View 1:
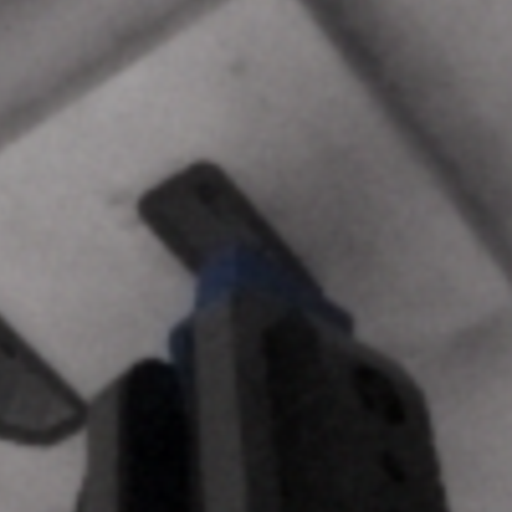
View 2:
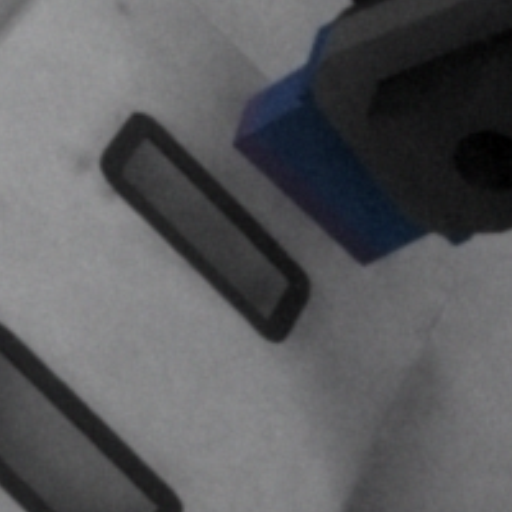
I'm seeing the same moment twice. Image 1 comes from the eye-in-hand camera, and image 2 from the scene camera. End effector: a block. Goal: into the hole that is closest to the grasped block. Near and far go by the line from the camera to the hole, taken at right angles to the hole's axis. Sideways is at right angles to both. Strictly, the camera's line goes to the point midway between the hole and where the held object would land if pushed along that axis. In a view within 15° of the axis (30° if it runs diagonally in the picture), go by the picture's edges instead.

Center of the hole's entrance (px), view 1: (231, 251)
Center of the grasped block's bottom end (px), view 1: (278, 292)
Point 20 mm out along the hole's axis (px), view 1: (214, 358)
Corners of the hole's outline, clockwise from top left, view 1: (154, 208), (206, 177), (305, 293), (254, 321)
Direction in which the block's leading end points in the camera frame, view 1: [0.06, -0.66, 0.75]
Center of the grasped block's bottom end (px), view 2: (305, 184)
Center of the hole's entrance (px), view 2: (208, 226)
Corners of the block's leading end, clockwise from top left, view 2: (247, 98), (376, 220), (363, 268), (230, 145)
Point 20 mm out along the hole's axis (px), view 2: (351, 114)
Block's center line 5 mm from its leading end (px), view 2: (344, 162)
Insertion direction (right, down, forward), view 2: [-0.63, 0.51, 0.58]
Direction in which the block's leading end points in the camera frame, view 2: [-0.68, 0.40, 0.61]
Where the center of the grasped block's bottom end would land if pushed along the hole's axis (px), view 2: (251, 225)
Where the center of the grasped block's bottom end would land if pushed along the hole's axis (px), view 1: (282, 253)

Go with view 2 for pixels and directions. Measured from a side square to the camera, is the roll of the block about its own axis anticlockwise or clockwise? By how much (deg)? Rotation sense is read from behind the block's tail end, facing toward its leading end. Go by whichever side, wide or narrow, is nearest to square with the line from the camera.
29° anticlockwise

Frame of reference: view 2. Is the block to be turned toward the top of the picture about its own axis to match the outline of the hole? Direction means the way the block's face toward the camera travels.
Yes

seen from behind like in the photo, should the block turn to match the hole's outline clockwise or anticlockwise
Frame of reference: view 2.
clockwise

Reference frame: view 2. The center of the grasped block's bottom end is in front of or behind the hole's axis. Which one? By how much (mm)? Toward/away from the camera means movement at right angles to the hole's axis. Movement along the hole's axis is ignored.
5.5 mm behind

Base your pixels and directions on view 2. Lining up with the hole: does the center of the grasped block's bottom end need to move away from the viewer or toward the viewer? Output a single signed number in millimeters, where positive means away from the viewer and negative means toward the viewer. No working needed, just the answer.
-5.5

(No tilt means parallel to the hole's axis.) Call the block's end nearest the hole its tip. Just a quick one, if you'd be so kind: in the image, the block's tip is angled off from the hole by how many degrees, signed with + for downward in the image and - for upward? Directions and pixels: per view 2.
-7°

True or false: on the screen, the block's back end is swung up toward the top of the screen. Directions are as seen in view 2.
False
